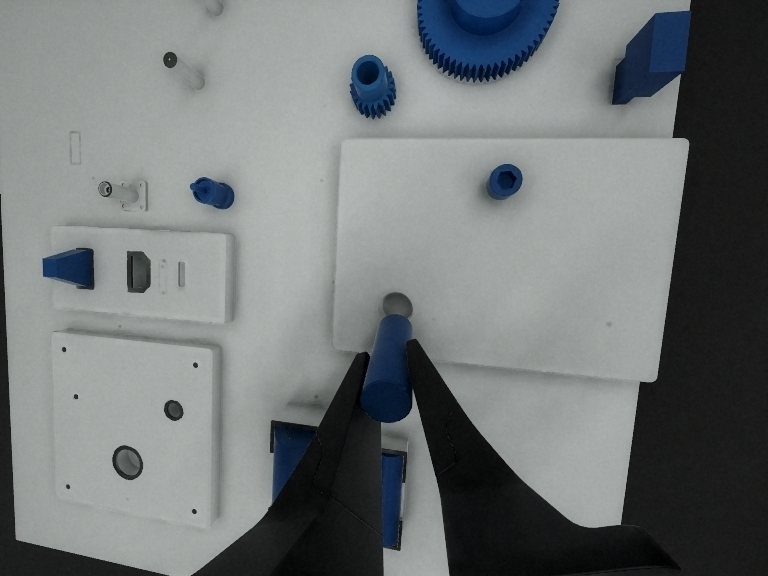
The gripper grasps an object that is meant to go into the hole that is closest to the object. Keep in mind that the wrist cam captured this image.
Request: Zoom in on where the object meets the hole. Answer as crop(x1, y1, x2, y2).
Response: crop(310, 250, 480, 420)
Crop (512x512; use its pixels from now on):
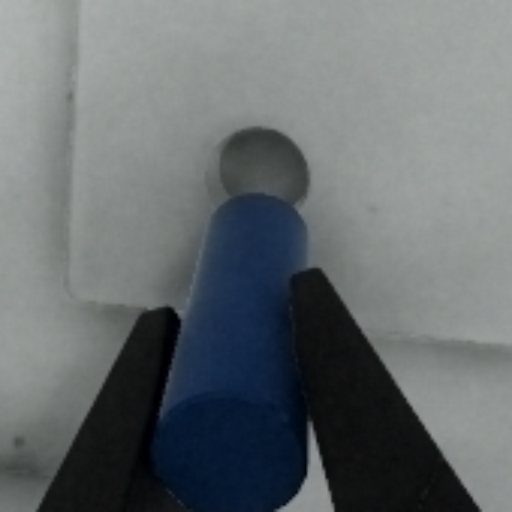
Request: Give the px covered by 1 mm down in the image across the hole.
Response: 6.1
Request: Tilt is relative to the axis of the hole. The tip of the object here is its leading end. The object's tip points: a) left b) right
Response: a
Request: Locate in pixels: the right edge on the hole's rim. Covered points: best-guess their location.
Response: (308, 179)
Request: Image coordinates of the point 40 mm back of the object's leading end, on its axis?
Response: (235, 398)
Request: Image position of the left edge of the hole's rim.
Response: (206, 177)
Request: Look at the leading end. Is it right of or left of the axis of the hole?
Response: right
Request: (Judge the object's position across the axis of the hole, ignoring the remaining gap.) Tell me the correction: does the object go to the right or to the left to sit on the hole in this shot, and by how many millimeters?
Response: To the left, 1.0 millimeters
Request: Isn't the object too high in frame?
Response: No
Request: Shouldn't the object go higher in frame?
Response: Yes
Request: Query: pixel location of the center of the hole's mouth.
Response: (257, 178)
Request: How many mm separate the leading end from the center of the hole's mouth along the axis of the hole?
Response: Unclear from nearly end-on: about 6 to 21 mm. A look from the side would help.
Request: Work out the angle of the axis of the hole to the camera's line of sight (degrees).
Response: 10°
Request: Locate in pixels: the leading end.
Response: (257, 239)
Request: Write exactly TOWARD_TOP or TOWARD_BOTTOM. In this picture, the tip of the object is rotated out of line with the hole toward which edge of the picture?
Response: TOWARD_TOP
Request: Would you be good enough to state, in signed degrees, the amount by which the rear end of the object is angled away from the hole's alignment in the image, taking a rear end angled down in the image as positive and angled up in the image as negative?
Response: +14°
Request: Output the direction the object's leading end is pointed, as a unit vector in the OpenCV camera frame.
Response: [0.10, -0.31, 0.94]
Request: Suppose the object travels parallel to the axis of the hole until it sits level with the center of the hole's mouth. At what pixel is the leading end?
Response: (262, 228)
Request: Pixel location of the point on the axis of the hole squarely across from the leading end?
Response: (251, 186)
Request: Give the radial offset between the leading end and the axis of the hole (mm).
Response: 8.3 mm
